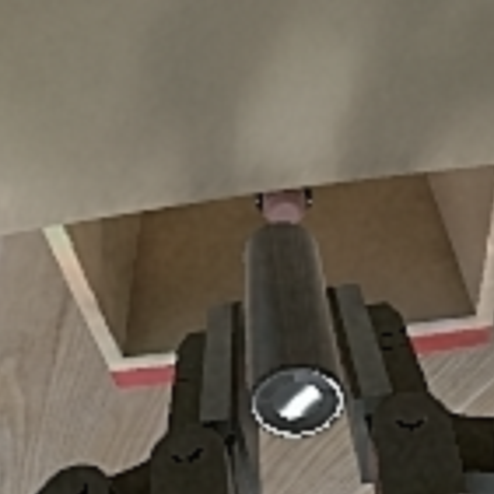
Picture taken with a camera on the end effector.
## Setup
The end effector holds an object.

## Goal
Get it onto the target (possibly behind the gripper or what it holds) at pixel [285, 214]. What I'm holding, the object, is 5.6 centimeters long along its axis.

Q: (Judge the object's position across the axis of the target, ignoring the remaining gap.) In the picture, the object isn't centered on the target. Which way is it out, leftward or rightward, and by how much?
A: Leftward, 2.0 mm
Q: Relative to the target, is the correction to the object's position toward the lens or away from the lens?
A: Toward the lens
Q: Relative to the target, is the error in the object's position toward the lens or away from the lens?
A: Away from the lens
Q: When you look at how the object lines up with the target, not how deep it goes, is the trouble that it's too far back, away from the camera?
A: Yes
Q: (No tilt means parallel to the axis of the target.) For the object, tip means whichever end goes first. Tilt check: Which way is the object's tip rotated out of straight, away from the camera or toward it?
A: The tip is rotated 13.5° away from the camera.
